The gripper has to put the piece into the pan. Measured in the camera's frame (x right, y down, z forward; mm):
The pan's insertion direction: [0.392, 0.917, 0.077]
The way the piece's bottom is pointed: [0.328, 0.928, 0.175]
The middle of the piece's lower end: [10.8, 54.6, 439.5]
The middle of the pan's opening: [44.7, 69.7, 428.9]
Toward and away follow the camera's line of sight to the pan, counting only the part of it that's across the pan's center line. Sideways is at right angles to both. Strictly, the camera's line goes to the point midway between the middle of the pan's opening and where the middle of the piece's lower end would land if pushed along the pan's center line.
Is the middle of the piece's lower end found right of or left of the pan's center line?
left
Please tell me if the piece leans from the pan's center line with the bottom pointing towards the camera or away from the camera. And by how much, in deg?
away, 5.7°
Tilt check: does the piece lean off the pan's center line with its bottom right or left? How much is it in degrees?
left, 3.7°
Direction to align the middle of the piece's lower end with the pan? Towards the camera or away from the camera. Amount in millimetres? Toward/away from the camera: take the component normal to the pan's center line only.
towards, 12.6 mm
